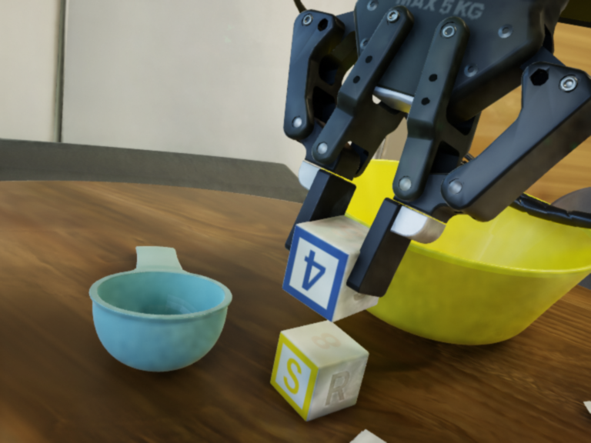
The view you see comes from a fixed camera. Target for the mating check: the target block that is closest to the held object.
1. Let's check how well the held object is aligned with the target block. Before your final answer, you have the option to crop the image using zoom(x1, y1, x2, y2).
zoom(210, 203, 450, 443)
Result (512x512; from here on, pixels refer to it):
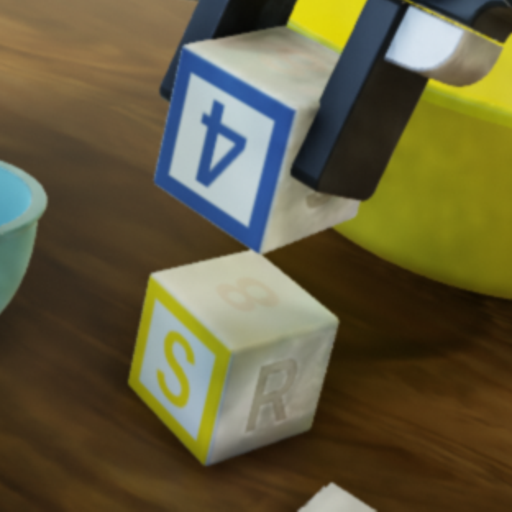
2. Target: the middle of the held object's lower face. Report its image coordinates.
[254, 201]
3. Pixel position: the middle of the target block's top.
[244, 294]
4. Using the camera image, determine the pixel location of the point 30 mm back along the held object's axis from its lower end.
[286, 64]
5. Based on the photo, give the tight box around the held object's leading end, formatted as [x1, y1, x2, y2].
[149, 153, 358, 258]
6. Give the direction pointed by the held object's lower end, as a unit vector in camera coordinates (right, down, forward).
[-0.18, 0.91, 0.36]
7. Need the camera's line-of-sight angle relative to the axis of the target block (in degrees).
58 degrees
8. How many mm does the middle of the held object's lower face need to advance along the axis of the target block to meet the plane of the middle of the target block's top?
26 mm
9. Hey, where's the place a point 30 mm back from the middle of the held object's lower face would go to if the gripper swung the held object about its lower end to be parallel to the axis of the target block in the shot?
[285, 64]
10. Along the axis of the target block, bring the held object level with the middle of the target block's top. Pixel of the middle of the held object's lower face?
[230, 309]
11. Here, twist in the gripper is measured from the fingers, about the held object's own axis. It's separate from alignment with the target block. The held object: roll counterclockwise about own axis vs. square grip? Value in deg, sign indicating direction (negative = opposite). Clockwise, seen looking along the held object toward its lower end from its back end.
+1
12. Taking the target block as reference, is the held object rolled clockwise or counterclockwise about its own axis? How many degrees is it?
counterclockwise, 9 degrees
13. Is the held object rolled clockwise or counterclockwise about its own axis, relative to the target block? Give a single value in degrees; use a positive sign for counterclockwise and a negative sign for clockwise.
+9
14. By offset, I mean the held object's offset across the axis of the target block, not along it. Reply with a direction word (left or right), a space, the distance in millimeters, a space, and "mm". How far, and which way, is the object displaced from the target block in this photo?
left 2 mm
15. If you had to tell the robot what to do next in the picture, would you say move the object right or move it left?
I'd say move it right.
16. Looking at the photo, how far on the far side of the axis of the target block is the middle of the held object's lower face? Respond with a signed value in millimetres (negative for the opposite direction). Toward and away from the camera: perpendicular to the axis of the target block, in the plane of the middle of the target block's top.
-7
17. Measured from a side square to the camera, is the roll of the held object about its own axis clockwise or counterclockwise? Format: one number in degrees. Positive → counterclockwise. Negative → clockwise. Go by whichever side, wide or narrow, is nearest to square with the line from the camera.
-36
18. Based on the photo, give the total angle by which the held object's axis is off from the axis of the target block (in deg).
1 degree
